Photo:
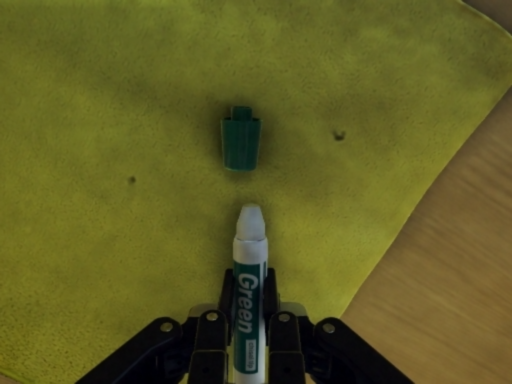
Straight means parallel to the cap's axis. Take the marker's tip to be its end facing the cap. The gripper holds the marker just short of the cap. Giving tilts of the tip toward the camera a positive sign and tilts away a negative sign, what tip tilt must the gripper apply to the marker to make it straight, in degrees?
+6.5°
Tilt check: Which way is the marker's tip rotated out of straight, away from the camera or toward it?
The tip is rotated 6.5° away from the camera.
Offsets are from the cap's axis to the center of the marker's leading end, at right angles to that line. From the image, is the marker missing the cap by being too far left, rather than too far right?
No
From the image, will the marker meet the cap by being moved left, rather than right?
Yes
